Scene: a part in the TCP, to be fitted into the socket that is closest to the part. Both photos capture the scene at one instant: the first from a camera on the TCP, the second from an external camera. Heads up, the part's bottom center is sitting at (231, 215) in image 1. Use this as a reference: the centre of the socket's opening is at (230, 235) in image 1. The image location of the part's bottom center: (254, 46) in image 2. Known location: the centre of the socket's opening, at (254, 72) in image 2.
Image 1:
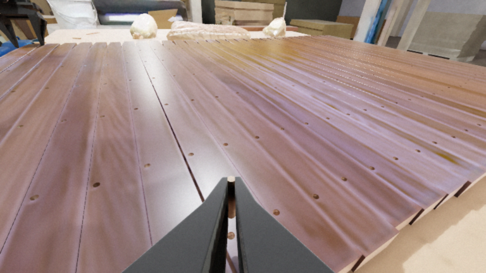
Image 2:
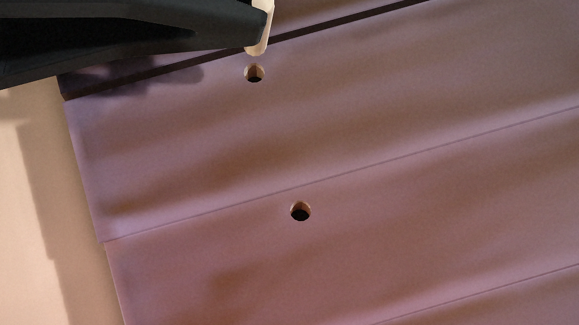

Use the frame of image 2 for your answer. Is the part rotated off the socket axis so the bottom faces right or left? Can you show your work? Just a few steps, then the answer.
Bottom at (254, 46)
30 mm back along its center line: (262, 2)
If it were straight, that would be at (252, 3)
The difference has a component of 9.9 px right
At about 4.53 px/mm, that's 9.9 / 4.53 = 2.2 mm
Its back end leans asin(2.2 / 30) = 4° that way, so its bottom points left
=> left
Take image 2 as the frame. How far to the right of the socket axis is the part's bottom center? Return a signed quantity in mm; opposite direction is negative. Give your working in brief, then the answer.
Bottom at (254, 46), socket at (254, 72)
Gap along the axis ≈ 21.9 mm
Pushed straight in, it lands at (256, 72)
Its miss has a component of 2.2 px right
Scale that way ≈ 3.82 px/mm
Offset = 2.2 / 3.82 = 0.6 mm
=> 0.6
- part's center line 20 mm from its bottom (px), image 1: (231, 192)
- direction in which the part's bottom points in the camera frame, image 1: [-0.03, 0.86, 0.50]
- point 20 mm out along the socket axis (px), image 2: (252, 48)
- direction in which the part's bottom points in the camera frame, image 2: [-0.08, 0.23, 0.97]
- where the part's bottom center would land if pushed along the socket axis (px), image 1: (230, 234)
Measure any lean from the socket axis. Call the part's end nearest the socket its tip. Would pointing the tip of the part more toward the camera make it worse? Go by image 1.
Yes
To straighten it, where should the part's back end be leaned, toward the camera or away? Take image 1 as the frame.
It should be leaned toward the camera.
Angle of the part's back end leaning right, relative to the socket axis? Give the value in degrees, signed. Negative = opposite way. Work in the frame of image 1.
-1
